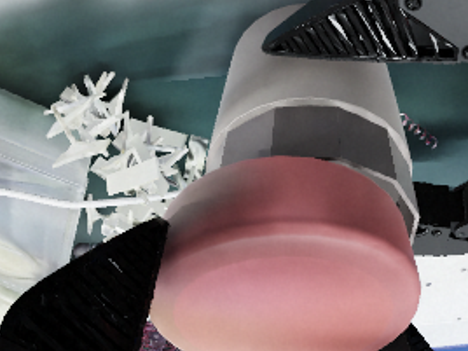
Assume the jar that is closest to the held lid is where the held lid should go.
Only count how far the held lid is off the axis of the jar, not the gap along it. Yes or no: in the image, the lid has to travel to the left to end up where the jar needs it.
No
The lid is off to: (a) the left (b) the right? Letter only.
a
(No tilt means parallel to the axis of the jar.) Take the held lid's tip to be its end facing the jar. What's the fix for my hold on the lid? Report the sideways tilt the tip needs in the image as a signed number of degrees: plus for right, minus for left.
4°
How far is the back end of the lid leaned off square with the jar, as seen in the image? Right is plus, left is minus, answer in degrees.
4°
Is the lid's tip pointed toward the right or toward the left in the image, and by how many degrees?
Toward the left, 4°
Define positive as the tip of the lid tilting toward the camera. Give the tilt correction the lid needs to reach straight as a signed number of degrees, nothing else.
4
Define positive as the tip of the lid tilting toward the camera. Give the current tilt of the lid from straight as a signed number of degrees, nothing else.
-4
